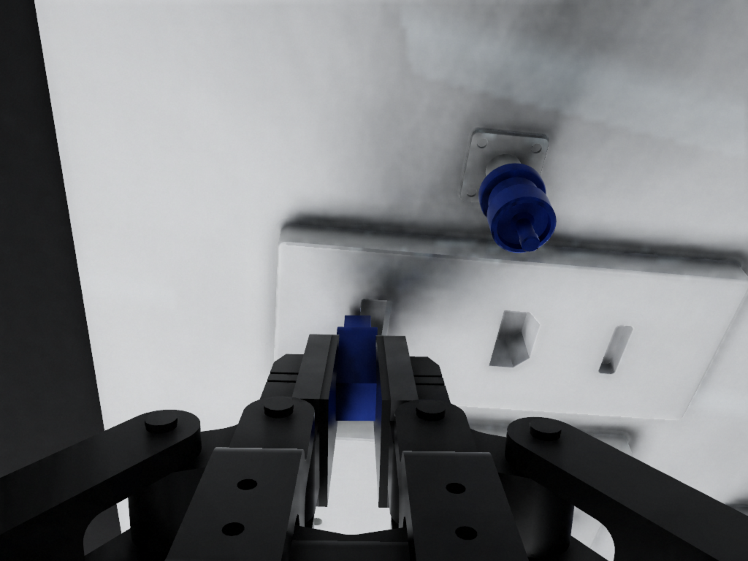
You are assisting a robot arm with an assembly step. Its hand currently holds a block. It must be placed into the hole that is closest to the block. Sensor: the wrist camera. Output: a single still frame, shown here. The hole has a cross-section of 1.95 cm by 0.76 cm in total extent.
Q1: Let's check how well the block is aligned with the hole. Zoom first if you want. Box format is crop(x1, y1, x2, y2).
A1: crop(260, 250, 460, 450)
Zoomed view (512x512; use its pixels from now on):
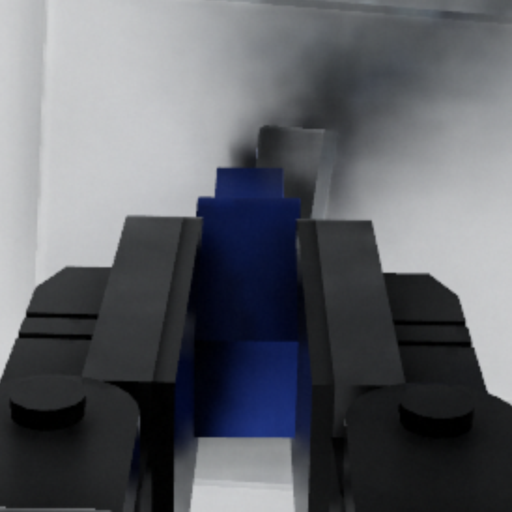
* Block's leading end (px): [249, 250]
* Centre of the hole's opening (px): [288, 206]
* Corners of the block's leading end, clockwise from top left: [216, 167], [283, 167], [280, 331], [216, 330]
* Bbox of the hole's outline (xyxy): [241, 125, 338, 282]
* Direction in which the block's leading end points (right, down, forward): [-0.01, -0.36, 0.93]
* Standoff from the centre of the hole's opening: 3.9 mm
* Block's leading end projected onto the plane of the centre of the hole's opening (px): [249, 225]
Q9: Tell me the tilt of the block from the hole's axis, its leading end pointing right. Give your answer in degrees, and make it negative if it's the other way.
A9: 0
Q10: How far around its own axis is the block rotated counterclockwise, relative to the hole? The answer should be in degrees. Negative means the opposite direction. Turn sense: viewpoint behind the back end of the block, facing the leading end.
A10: 5
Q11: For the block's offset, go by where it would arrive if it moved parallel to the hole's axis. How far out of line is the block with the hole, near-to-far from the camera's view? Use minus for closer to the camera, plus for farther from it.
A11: +2.3 mm
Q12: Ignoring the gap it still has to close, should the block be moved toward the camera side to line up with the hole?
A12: Yes
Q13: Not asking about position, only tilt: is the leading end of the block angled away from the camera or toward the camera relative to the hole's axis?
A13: Away
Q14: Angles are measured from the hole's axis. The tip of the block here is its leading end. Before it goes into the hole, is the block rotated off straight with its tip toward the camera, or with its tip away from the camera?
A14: It's rotated with its tip away from the camera.
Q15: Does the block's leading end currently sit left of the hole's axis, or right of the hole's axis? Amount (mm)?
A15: Left, 3.9 mm
